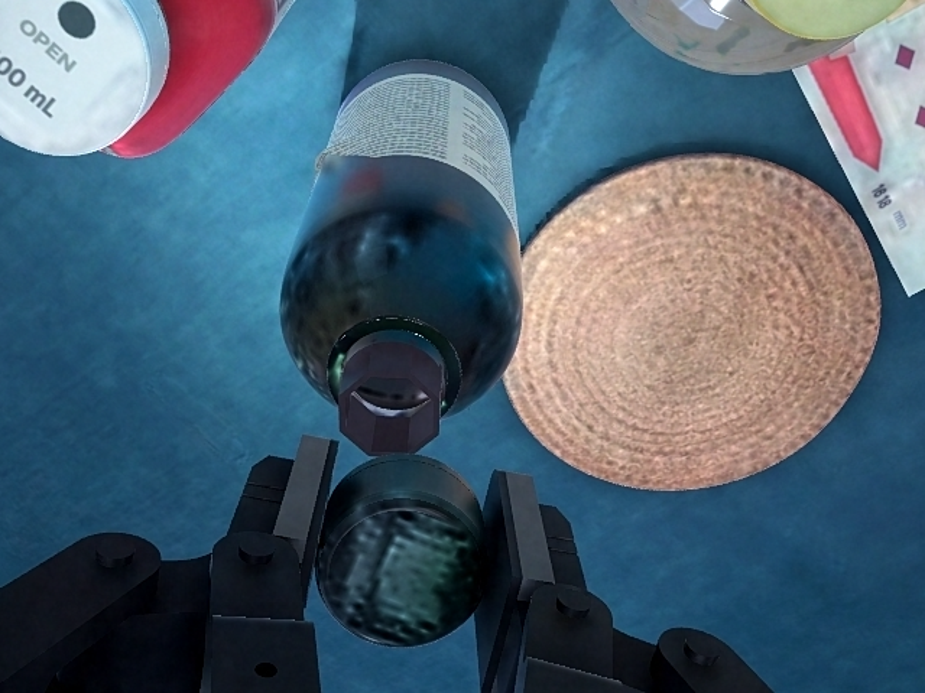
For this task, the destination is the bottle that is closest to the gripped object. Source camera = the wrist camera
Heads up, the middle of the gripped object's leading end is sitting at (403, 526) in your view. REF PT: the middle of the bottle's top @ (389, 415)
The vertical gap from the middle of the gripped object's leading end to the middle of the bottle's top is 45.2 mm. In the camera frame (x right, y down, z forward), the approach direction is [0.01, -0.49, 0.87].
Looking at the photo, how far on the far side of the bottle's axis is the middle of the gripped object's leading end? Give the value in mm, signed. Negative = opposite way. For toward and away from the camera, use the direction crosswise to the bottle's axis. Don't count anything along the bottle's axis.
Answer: -6

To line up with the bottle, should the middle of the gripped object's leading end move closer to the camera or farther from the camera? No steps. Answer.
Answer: Farther

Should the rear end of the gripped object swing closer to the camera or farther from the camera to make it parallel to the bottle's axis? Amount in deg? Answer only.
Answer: 13.1 degrees farther

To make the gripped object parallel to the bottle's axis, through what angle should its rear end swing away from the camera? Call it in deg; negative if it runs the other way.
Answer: +13.1

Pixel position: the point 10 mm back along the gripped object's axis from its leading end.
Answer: (402, 552)

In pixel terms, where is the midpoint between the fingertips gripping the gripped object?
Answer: (406, 516)

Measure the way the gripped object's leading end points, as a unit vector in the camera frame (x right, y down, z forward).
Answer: [-0.04, -0.28, 0.96]

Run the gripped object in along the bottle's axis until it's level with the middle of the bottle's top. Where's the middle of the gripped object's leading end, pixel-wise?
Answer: (415, 395)

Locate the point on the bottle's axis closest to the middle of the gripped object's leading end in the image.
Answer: (372, 548)
